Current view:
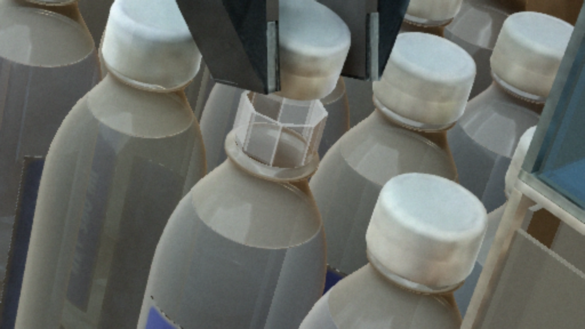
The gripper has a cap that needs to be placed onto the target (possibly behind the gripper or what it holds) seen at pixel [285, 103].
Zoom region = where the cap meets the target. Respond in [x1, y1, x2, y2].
[200, 0, 390, 190]
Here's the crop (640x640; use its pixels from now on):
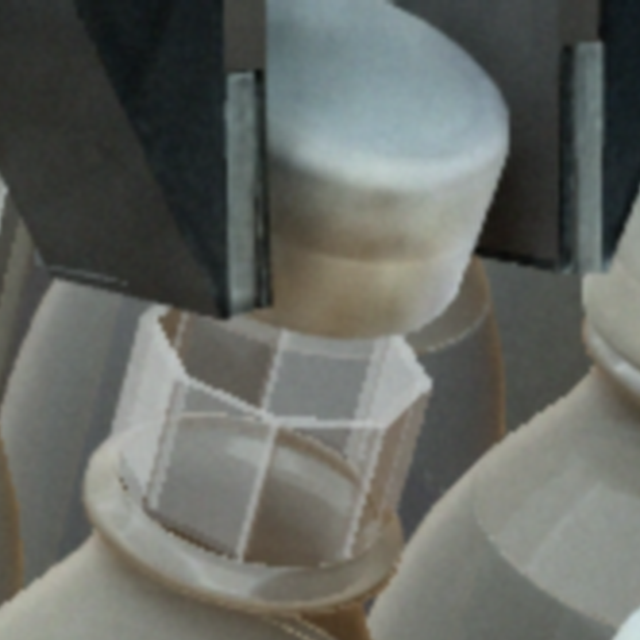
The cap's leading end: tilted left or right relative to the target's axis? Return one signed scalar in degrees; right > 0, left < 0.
-4
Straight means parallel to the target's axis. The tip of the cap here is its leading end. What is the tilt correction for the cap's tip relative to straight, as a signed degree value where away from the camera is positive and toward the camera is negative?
-3°
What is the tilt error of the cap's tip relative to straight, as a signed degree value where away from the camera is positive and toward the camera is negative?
+3°
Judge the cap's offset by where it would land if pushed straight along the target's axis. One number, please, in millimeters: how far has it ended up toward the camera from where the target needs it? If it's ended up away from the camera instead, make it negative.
-5.4 mm
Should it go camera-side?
Yes.
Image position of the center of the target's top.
[287, 350]
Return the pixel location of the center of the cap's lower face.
[287, 233]
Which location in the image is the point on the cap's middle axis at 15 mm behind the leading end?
[337, 97]
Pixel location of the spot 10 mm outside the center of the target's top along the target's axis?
[313, 256]
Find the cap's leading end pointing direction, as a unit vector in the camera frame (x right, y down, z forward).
[-0.30, 0.77, 0.56]
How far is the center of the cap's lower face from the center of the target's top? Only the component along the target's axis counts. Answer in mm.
8.6 mm
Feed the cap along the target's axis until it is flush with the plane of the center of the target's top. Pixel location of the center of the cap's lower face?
[265, 314]
